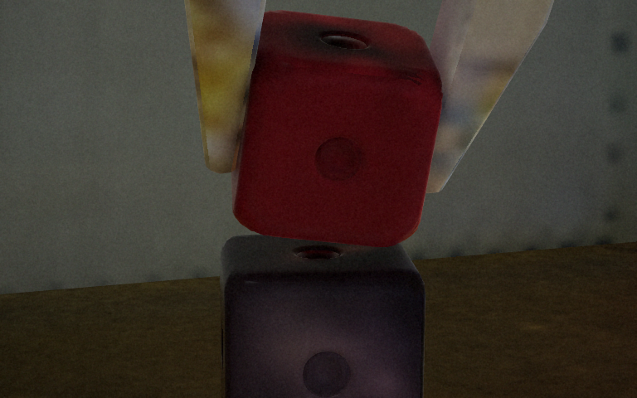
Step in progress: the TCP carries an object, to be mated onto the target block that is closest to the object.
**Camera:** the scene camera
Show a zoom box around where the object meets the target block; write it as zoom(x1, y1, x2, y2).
zoom(120, 0, 470, 350)
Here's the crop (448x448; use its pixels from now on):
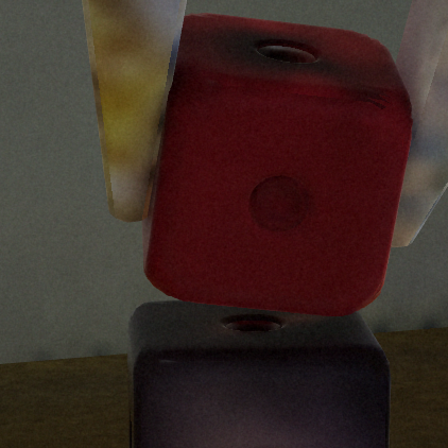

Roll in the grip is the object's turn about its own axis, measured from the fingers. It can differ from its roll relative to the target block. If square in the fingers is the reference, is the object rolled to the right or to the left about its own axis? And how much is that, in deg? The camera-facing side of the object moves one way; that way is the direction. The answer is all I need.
left, 1 degree

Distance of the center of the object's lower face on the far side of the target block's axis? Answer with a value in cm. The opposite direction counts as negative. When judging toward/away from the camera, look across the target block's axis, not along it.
0.19

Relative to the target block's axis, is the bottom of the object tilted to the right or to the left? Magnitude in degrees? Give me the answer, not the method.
left, 9 degrees

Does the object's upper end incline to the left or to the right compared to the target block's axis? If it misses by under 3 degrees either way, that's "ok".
right

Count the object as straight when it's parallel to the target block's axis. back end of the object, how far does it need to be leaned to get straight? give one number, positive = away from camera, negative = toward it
+12°

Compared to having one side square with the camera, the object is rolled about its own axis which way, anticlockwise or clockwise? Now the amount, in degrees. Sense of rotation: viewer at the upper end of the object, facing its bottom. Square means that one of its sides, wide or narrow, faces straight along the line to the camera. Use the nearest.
anticlockwise, 8 degrees

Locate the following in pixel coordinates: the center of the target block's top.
x=251, y=320

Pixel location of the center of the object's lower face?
x=253, y=267

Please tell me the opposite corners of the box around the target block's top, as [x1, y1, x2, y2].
[131, 291, 384, 353]

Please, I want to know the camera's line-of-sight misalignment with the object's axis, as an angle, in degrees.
67 degrees

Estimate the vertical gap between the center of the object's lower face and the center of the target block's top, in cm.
0.75 cm

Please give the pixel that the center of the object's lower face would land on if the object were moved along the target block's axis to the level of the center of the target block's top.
x=253, y=317
